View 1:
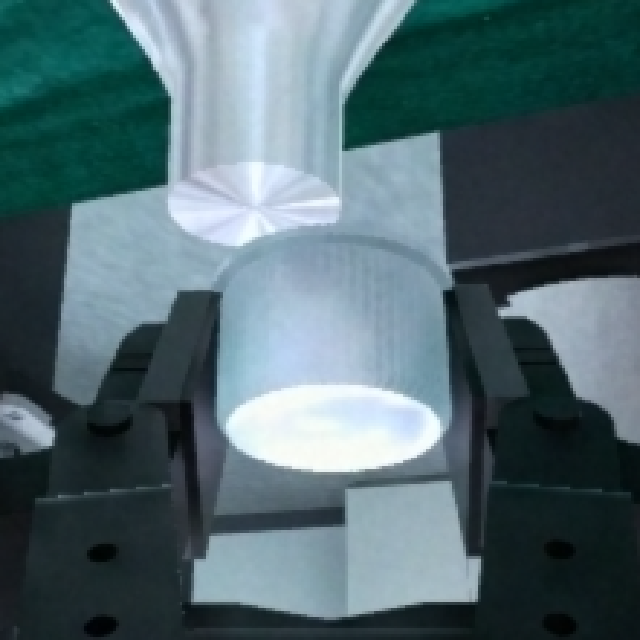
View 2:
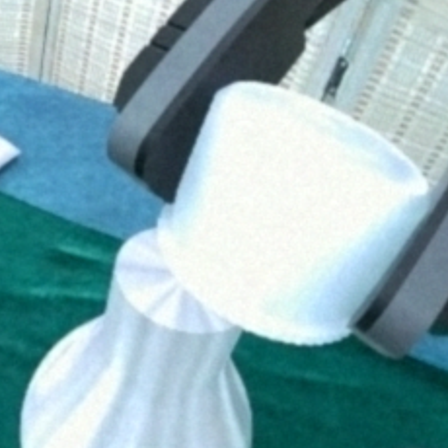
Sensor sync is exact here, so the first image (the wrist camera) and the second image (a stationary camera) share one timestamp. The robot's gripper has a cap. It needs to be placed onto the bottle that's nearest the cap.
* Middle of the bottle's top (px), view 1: [254, 209]
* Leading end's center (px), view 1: [332, 291]
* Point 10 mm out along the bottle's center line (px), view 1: [252, 269]
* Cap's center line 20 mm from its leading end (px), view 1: [333, 417]
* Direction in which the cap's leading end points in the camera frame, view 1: [0.02, -0.86, 0.51]
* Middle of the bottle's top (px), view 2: [187, 274]
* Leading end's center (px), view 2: [266, 257]
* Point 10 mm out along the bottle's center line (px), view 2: [202, 232]
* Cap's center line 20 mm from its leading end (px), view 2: [326, 143]
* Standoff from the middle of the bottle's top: 13.5 mm
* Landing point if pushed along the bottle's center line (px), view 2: [239, 312]
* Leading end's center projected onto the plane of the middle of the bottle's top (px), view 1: [331, 209]

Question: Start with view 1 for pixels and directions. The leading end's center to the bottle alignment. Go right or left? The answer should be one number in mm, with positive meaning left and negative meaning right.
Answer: 11.6

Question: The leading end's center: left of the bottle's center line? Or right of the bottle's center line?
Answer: Right

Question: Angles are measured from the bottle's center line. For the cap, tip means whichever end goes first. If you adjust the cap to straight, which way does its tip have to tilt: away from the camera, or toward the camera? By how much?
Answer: Toward the camera, 7 degrees
